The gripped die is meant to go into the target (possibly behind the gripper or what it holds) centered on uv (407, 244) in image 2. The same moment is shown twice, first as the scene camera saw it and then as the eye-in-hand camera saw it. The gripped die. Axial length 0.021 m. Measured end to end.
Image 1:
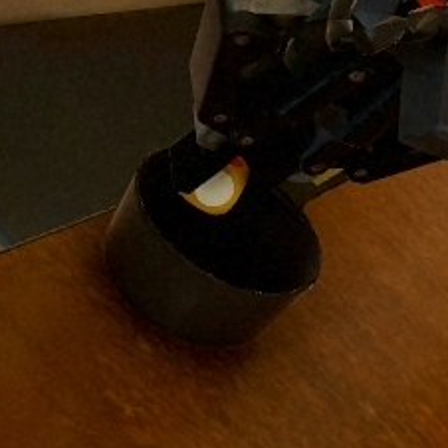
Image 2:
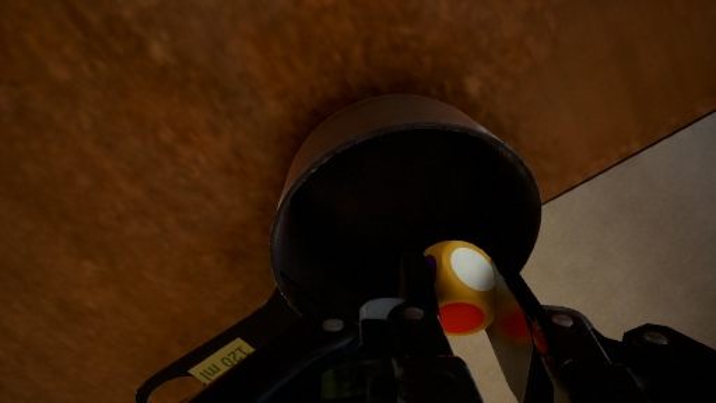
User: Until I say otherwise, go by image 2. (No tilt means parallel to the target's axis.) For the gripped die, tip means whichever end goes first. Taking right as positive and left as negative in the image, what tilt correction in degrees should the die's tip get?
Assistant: -11°
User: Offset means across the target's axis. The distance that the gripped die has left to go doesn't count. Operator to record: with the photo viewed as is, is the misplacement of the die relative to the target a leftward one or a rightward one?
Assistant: Rightward
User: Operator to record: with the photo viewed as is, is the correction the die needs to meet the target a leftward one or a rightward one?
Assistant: Leftward
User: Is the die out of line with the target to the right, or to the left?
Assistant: right
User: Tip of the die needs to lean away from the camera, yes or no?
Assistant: Yes
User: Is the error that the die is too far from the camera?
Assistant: Yes
